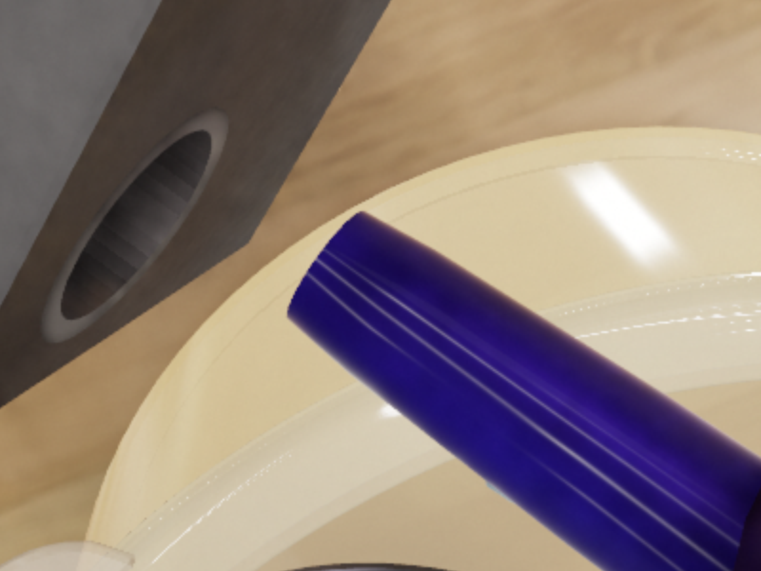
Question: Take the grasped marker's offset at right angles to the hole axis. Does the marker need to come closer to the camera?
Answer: Yes.
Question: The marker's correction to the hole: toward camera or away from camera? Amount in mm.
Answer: Toward camera, 5 mm.
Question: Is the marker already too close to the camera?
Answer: No
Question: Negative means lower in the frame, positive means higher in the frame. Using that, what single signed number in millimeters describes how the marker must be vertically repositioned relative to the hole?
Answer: -5 mm
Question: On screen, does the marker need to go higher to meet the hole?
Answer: No
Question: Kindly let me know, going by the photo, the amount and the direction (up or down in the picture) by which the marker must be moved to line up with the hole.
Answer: Down, 5 mm
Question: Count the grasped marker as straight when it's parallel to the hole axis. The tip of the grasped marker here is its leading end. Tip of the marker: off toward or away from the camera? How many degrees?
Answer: Away, 3°
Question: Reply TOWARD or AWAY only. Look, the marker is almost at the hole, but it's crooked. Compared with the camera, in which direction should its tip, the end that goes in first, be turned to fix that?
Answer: TOWARD
